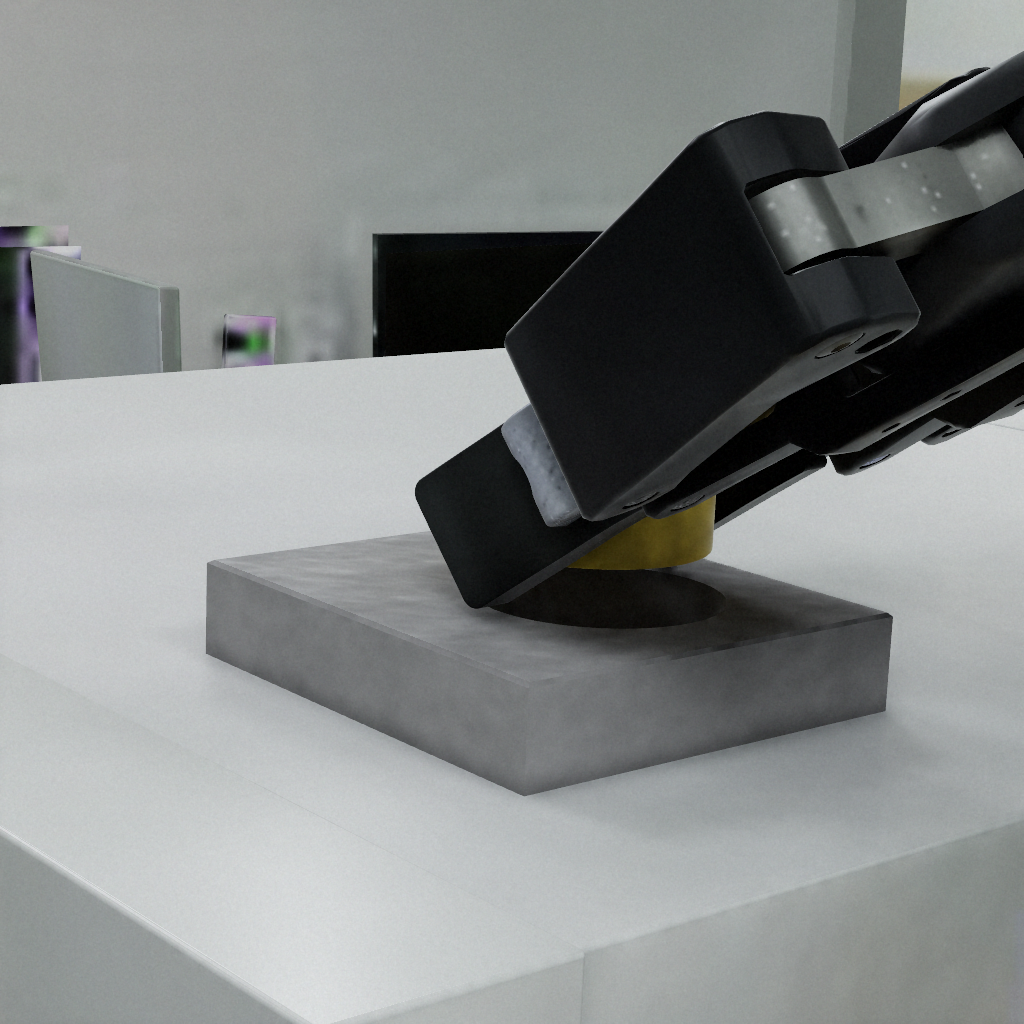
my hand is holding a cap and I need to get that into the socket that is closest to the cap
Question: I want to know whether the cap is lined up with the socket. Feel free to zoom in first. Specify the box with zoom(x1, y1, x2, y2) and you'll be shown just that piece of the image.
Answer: zoom(370, 280, 810, 720)
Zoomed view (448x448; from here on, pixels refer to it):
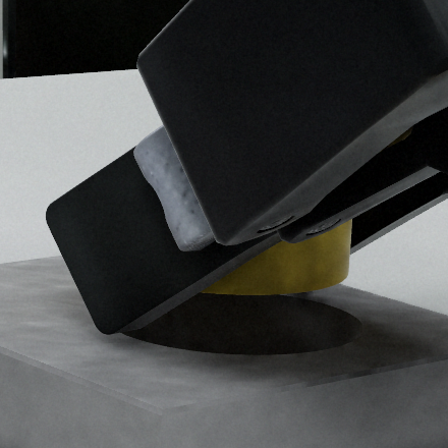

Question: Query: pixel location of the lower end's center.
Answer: (223, 267)

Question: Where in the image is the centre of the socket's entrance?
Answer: (233, 320)

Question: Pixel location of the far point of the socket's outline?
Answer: (234, 290)

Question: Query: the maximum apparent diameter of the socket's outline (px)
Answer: 260 px

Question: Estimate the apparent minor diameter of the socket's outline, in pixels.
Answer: 64 px

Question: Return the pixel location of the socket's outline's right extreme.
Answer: (363, 327)

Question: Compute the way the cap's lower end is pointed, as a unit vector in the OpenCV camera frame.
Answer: [-0.05, 0.98, 0.20]

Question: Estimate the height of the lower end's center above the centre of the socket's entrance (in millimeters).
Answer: 8.2 mm

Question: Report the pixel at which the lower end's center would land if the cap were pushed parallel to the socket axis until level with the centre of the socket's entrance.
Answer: (220, 318)

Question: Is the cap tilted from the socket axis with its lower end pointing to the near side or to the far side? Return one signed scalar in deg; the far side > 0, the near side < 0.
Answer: -1

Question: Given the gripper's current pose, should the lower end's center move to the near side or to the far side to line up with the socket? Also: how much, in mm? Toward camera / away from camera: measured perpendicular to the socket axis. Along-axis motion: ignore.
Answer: near side, 0.7 mm

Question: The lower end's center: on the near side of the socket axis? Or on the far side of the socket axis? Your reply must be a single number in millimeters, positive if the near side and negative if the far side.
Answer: -0.7
